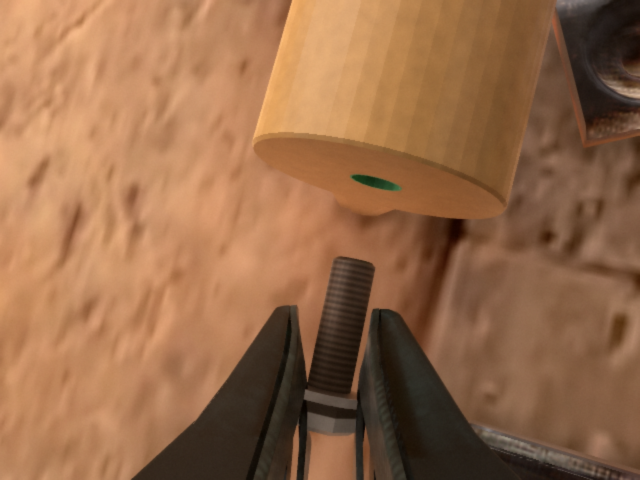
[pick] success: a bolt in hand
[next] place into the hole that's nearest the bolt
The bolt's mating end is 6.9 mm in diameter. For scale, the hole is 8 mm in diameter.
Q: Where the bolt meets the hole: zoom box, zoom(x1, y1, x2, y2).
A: zoom(170, 120, 530, 480)
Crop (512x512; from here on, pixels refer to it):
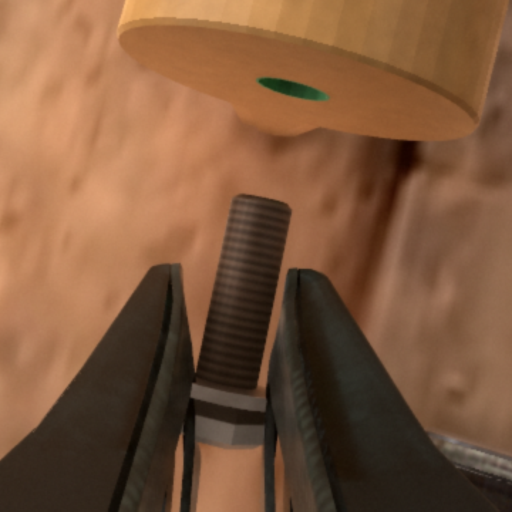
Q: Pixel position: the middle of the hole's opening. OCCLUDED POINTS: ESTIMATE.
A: (292, 89)
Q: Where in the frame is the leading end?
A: (262, 199)
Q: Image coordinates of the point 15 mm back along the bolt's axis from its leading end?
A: (235, 333)
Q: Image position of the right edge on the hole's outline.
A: (326, 98)
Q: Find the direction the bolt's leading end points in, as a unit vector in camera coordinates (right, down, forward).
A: [0.20, -0.97, 0.10]
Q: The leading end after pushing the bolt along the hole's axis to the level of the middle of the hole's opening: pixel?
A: (292, 85)
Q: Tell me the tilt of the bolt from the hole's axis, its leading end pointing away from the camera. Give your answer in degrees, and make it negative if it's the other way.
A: 0
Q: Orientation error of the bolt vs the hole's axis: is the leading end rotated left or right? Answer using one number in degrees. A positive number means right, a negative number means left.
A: -3
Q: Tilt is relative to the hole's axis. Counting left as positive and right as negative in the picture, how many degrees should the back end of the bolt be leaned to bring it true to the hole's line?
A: 3°
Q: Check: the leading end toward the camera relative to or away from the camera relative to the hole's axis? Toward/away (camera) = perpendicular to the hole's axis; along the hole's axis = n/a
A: Toward
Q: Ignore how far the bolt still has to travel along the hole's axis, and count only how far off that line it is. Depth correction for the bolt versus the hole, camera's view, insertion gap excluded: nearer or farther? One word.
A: farther
